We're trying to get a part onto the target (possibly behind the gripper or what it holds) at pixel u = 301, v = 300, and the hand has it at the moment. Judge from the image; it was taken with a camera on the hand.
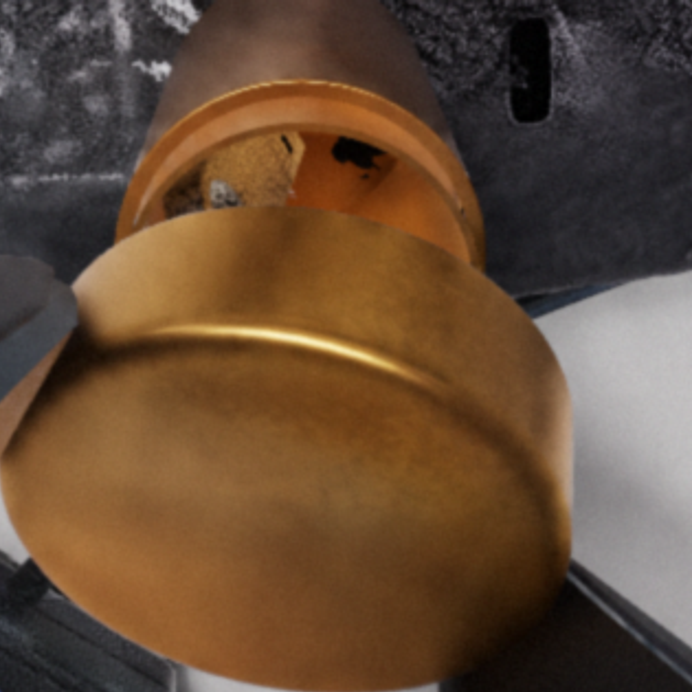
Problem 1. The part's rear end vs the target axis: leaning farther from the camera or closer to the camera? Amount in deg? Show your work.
Leading end at (305, 418)
10 mm back along its center line: (276, 543)
If it were straight, that would be at (306, 507)
The difference has a component of 41.0 px farther from the camera
At about 14.49 px/mm, that's 41.0 / 14.49 = 2.8 mm
Its rear end leans asin(2.8 / 10) = 16° that way, so its leading end points closer to the camera
=> farther, 16°

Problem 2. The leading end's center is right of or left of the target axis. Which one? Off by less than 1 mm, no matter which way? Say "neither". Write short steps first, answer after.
Leading end at (305, 418), target at (301, 300)
Gap along the axis ≈ 26.6 mm
Pushed straight on, it lands at (302, 257)
Its miss has a component of 1.2 px right
Scale that way ≈ 11.97 px/mm
Offset = 1.2 / 11.97 = 0.1 mm
=> neither

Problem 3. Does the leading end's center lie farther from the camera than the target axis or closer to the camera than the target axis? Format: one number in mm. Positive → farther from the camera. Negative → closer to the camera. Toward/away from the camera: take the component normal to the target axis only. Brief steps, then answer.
Leading end at (305, 418), target at (301, 300)
Gap along the axis ≈ 26.6 mm
Pushed straight on, it lands at (302, 257)
Its miss has a component of 42.5 px closer to the camera
Scale that way ≈ 11.04 px/mm
Offset = 42.5 / 11.04 = 3.8 mm
=> -3.8

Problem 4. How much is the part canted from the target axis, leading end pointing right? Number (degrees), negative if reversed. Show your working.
Leading end at (305, 418)
10 mm back along its center line: (276, 543)
If it were straight, that would be at (306, 507)
The difference has a component of 32.0 px left
At about 17.61 px/mm, that's 32.0 / 17.61 = 1.8 mm
Its rear end leans asin(1.8 / 10) = 10° that way, so its leading end points right
=> 10

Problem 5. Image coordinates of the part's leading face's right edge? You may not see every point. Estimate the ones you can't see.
(571, 448)

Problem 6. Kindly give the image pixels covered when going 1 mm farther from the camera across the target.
10.8

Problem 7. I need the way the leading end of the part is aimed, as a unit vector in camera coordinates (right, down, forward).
[0.16, -0.71, 0.69]
